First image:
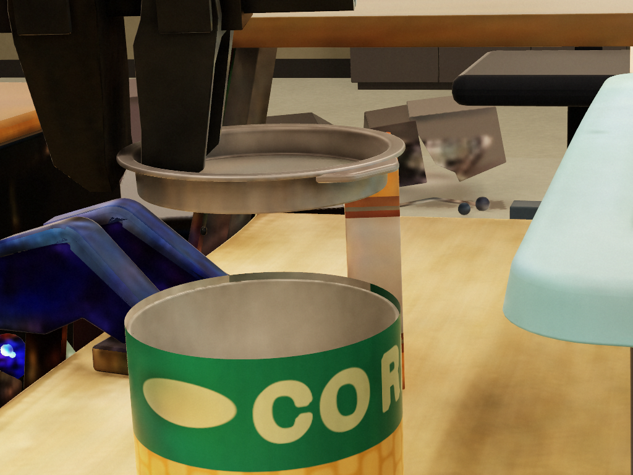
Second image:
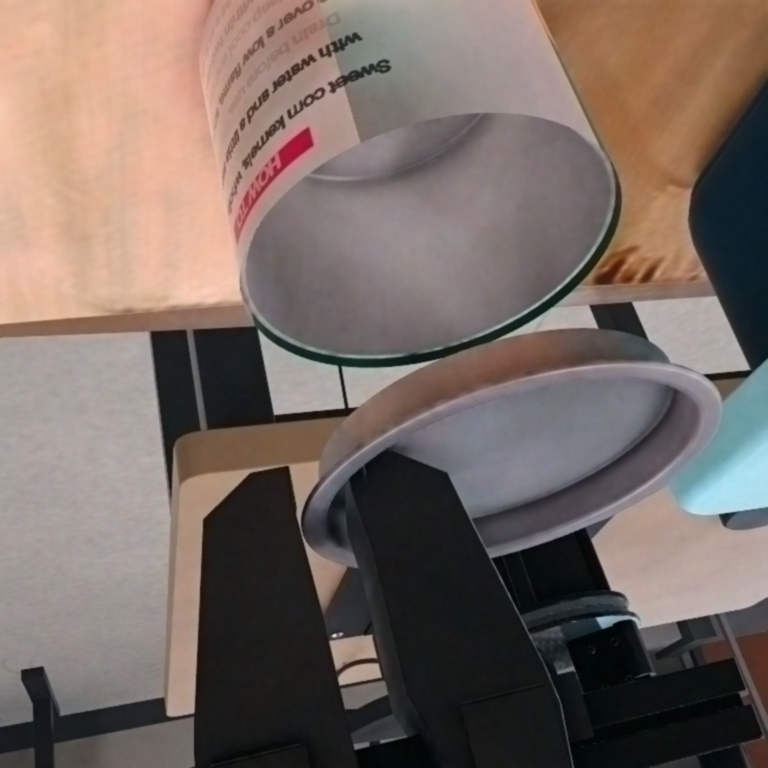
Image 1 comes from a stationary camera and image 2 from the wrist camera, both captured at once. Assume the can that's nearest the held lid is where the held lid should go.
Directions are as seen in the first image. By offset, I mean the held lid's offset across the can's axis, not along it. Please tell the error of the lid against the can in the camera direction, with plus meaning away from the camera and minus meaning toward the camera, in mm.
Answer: -5 mm

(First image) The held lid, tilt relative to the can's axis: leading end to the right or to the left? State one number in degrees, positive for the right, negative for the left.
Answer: 0

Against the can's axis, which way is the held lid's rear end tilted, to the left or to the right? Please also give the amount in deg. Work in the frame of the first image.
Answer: 0 degrees

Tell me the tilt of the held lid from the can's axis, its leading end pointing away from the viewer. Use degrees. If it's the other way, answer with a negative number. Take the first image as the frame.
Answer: -1

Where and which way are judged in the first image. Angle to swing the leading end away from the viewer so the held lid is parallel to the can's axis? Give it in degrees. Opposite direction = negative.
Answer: 1
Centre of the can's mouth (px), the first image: [263, 318]
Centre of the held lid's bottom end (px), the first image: [262, 185]
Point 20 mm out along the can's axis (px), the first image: [259, 237]
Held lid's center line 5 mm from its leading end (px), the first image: [261, 163]
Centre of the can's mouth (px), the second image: [430, 253]
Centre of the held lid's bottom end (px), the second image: [494, 435]
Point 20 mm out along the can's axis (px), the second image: [462, 351]
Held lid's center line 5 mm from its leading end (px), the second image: [503, 463]
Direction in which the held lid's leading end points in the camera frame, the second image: [-0.23, -0.84, 0.49]
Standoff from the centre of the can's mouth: 33 mm
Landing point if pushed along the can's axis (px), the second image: [439, 267]
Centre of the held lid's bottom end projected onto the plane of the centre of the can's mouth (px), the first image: [269, 324]
